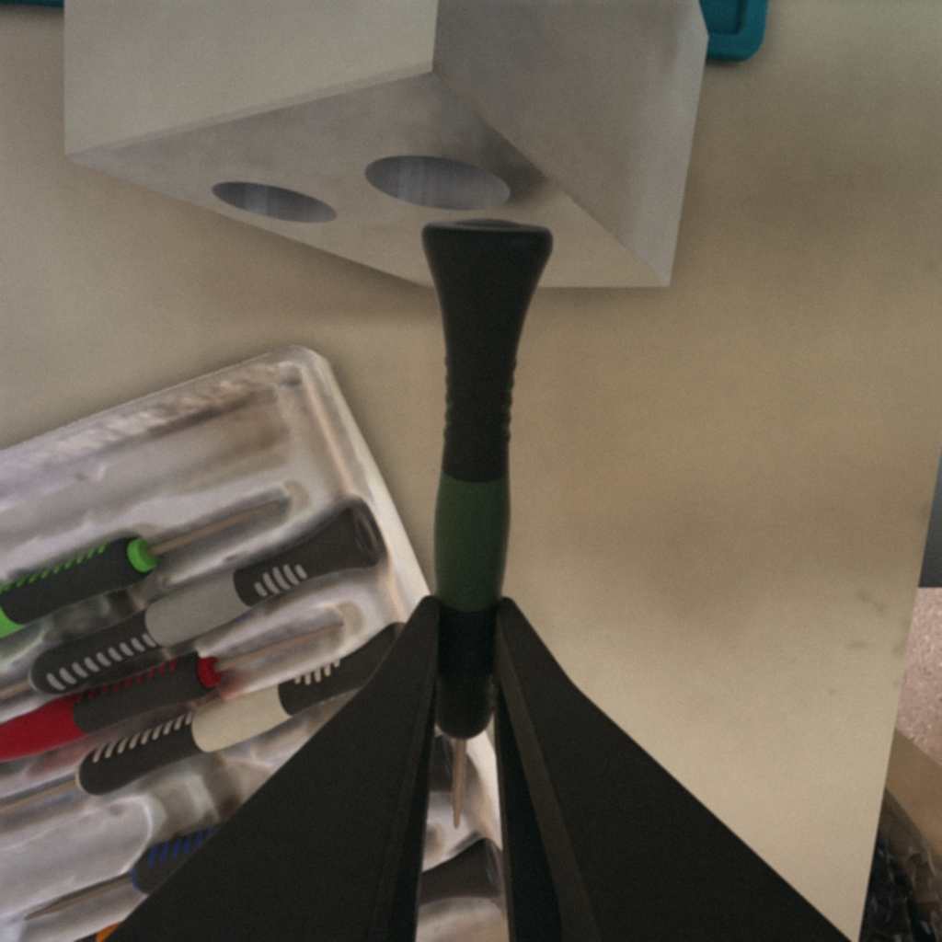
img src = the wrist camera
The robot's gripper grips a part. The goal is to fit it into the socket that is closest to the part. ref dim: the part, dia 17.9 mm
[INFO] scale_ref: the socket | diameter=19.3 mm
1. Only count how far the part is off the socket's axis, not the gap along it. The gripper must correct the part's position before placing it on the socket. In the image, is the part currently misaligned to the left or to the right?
To the right
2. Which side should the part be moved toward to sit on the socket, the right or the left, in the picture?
left
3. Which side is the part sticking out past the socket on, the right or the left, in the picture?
right
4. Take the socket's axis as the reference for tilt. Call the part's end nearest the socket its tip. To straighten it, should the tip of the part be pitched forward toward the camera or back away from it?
The tip should be pitched back away from the camera.
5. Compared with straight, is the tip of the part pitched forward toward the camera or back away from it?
The tip is pitched forward toward the camera.
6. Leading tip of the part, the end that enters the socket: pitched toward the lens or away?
Toward the lens
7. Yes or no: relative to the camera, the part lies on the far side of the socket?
No
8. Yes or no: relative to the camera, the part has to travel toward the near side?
No
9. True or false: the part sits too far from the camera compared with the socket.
False
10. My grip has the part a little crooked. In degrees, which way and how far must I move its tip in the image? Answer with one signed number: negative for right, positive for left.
-4°
